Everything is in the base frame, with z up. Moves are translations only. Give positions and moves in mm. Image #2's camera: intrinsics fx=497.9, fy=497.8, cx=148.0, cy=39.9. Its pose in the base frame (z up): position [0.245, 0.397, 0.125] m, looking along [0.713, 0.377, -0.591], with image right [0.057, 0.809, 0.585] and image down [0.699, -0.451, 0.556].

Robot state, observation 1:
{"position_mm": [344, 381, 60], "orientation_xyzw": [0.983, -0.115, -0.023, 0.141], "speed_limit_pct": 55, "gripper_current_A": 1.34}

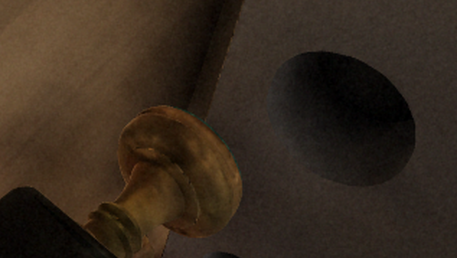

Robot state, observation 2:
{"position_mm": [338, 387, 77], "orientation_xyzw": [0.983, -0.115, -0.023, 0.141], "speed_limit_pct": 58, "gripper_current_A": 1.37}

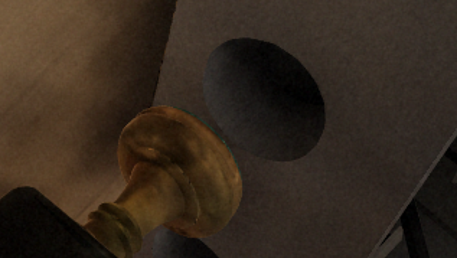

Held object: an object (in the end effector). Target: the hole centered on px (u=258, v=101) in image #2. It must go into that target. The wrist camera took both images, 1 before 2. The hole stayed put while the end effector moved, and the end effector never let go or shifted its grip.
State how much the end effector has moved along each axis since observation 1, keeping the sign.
[-6, 6, 17]
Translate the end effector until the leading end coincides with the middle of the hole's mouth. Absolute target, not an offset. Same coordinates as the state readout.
[334, 411, 76]
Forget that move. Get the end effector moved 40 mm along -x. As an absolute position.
[298, 387, 77]
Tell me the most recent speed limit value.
58%
